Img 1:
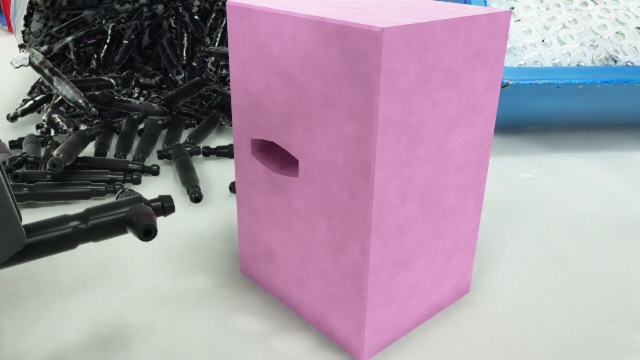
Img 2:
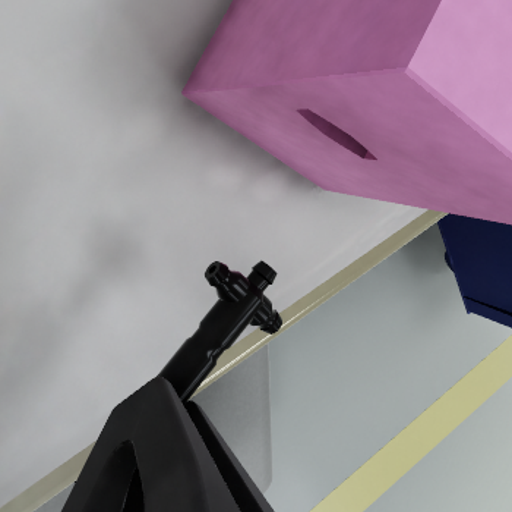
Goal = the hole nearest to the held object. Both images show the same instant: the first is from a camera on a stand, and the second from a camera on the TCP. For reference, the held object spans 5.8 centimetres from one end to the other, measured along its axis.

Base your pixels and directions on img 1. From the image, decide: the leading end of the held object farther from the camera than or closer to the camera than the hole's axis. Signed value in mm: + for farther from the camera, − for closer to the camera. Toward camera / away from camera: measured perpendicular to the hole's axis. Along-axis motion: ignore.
0
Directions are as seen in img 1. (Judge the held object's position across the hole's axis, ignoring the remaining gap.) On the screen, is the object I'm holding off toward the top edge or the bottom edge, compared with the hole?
bottom
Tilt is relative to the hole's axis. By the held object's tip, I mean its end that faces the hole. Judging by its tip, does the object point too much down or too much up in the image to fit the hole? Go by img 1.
down
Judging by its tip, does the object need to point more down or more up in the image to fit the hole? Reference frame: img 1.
up
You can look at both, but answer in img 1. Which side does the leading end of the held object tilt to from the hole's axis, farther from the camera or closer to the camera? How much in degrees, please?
closer, 11°
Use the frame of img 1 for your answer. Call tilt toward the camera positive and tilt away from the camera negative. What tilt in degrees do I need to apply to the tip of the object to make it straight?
-11°
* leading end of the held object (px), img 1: [172, 203]
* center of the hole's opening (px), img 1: [273, 157]
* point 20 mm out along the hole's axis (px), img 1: [212, 175]
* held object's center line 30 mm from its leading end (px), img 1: [38, 239]
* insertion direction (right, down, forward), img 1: [0.75, -0.26, 0.61]
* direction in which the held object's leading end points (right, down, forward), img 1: [0.86, -0.25, 0.44]
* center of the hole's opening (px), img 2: [337, 135]
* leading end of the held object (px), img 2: [269, 267]
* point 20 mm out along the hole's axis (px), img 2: [296, 214]
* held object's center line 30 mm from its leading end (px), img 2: [182, 375]
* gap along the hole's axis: 33 mm
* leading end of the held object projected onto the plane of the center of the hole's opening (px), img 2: [334, 139]
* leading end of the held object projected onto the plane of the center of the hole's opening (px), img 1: [278, 169]
